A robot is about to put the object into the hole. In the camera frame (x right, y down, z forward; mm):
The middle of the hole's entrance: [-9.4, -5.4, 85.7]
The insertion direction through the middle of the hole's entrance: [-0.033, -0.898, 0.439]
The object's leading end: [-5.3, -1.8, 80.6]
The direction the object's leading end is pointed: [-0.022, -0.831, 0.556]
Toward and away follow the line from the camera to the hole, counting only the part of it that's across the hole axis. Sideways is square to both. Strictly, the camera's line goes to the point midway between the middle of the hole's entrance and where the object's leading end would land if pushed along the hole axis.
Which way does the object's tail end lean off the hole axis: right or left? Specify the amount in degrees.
1° left
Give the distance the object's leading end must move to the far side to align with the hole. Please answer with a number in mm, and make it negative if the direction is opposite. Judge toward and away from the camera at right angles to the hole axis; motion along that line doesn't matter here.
3
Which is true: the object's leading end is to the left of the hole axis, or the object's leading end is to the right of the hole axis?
Right
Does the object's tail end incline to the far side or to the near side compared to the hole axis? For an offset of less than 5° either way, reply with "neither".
Near side
